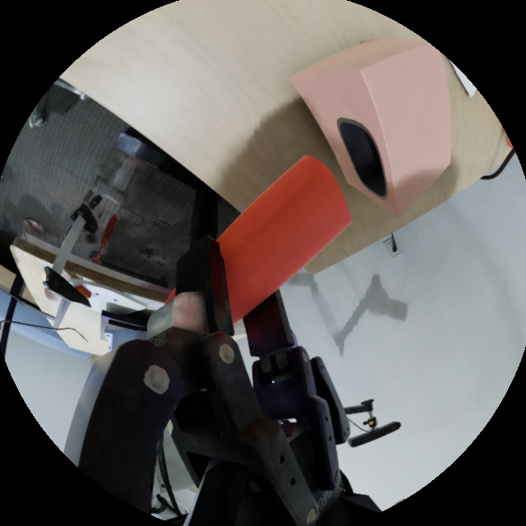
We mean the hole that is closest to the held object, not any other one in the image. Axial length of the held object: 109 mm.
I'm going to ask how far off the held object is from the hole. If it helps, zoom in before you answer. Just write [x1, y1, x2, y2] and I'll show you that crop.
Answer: [140, 110, 390, 360]
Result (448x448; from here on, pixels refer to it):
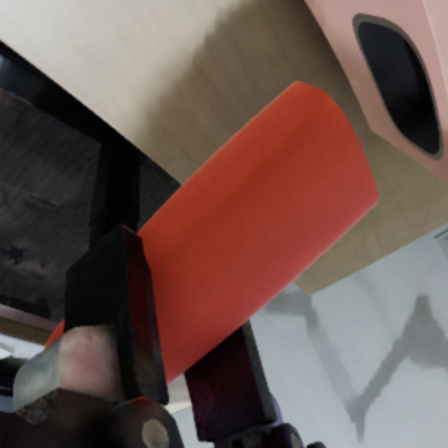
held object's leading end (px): [341, 147]
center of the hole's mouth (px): [403, 92]
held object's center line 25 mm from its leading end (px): [268, 214]
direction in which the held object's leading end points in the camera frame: [0.72, -0.67, -0.19]
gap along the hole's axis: 24.6 mm
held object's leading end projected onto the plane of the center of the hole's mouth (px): [406, 91]
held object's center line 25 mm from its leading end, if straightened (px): [266, 211]
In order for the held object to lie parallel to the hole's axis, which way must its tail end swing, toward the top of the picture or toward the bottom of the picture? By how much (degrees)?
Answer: 2° up
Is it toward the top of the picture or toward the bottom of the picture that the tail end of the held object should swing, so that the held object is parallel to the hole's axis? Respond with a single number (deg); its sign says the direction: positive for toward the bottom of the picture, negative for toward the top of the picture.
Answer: -2
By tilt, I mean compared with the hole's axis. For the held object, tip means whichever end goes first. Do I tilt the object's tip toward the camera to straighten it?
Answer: Yes.
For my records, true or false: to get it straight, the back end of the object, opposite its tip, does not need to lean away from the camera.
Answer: False
